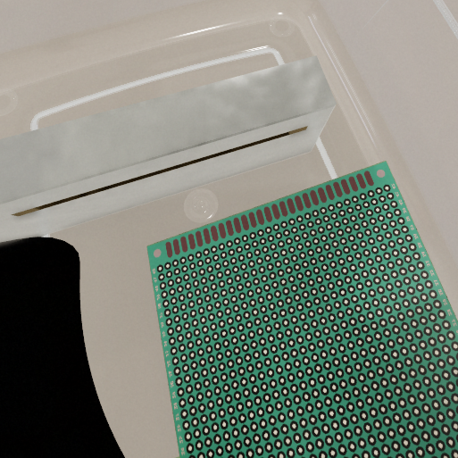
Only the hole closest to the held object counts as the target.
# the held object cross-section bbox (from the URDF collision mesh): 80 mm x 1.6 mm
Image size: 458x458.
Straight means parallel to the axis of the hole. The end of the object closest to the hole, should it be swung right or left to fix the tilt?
It should be swung left.
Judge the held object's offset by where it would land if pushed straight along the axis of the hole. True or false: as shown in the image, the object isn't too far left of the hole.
True
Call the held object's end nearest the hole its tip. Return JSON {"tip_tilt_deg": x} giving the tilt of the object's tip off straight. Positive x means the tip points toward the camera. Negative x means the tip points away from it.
{"tip_tilt_deg": -5.3}
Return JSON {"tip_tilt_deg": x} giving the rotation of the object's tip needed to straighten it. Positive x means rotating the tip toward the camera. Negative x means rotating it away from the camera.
{"tip_tilt_deg": 5.3}
